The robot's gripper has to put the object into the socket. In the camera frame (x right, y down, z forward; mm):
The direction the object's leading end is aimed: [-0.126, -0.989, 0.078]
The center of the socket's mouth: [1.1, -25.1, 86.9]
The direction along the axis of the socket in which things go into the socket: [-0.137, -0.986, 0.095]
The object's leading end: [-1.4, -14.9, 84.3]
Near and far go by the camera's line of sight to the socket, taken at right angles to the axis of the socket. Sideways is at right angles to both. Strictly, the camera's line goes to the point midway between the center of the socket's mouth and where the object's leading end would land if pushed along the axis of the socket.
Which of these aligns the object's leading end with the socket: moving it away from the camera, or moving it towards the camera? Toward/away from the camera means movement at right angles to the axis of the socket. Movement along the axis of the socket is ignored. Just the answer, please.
away
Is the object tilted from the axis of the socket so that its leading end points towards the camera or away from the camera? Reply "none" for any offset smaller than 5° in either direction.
none
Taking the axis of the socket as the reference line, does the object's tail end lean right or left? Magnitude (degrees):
1° left
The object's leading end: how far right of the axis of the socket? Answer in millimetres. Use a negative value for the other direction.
-3.9
